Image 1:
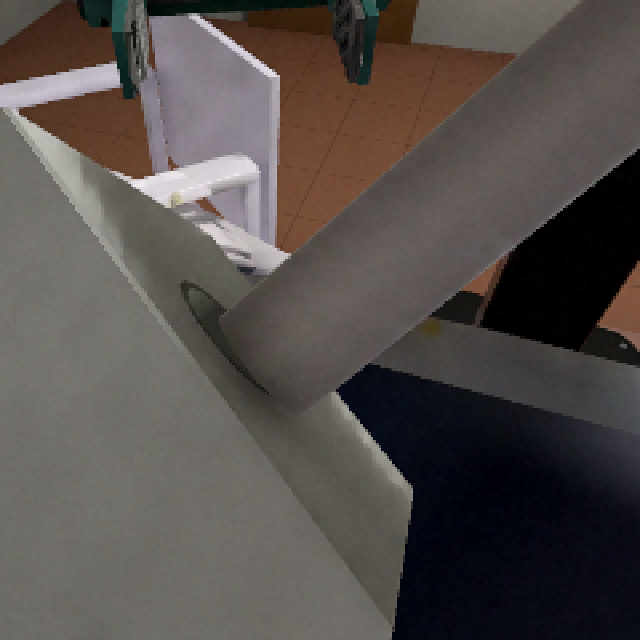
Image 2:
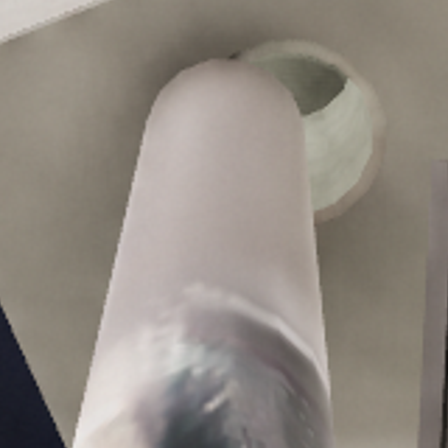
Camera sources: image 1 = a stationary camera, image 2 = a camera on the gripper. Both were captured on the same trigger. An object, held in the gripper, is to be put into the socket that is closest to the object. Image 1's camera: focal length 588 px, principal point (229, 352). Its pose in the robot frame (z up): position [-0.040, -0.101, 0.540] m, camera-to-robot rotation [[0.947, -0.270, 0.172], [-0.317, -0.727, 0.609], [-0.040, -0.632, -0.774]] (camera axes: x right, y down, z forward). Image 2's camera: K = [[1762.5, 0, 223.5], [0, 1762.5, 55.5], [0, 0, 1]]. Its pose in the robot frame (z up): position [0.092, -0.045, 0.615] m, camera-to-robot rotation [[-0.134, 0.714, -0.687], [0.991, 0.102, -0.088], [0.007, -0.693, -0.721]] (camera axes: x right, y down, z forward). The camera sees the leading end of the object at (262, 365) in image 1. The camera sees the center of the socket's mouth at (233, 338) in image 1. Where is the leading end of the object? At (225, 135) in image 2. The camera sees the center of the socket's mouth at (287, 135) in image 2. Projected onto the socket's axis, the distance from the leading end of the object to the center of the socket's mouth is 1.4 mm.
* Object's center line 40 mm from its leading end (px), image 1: (537, 135)
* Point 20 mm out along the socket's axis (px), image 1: (353, 235)
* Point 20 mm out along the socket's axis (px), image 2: (289, 194)
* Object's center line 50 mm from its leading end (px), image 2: (213, 323)
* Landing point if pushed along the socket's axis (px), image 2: (225, 132)
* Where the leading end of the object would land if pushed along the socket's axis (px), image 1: (253, 372)
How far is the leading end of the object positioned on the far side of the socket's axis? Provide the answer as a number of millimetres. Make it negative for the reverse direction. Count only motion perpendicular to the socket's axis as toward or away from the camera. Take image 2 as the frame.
-0.1
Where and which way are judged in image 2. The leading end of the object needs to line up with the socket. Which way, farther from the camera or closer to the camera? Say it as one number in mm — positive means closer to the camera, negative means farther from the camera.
-0.1
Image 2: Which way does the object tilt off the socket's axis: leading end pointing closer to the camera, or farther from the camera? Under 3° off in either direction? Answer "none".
none
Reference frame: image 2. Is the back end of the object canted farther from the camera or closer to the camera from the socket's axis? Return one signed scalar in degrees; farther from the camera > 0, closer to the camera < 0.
0
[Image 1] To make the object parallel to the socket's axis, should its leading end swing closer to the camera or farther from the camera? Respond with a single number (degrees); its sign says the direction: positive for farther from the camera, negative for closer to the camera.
1
